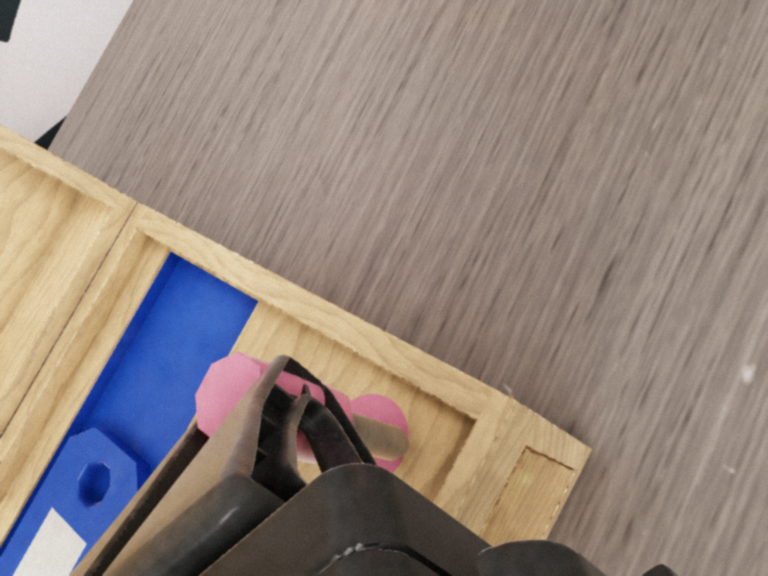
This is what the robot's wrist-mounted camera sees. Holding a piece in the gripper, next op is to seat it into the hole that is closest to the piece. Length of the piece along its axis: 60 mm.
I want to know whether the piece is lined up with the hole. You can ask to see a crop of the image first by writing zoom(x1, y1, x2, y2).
zoom(320, 376, 520, 576)
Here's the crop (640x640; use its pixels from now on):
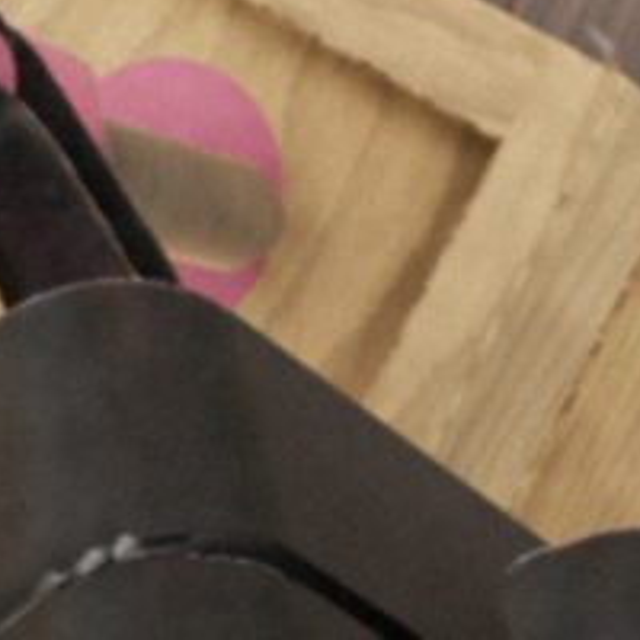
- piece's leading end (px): (256, 222)
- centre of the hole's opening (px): (154, 198)
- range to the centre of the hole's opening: 18.2 cm
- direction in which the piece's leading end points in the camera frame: [0.51, 0.31, 0.80]
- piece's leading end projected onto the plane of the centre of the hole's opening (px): (265, 224)
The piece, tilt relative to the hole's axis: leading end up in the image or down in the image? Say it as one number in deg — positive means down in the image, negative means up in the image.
-1
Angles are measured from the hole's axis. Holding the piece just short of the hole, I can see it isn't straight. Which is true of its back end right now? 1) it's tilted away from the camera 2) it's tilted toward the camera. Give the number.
1
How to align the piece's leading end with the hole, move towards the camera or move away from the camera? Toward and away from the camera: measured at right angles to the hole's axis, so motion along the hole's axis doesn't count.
away
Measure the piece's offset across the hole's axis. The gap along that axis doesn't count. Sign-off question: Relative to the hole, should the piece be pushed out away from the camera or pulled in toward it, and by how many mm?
Out away from the camera, 10 mm
